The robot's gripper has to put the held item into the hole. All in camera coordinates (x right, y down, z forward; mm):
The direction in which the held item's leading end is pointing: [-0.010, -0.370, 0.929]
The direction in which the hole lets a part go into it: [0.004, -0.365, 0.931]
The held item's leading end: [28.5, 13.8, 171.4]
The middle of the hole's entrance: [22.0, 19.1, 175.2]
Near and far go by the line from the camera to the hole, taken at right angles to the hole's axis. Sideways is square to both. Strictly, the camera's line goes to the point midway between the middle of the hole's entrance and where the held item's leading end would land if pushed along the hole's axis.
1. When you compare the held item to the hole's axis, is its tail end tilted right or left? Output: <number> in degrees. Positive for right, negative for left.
0.7

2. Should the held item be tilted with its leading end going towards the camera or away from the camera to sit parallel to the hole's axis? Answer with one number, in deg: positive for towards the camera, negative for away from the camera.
-0.5

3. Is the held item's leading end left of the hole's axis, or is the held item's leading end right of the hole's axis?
right

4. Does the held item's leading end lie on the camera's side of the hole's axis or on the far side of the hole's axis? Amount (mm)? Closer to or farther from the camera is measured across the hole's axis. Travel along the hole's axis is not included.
4 mm to the camera's side
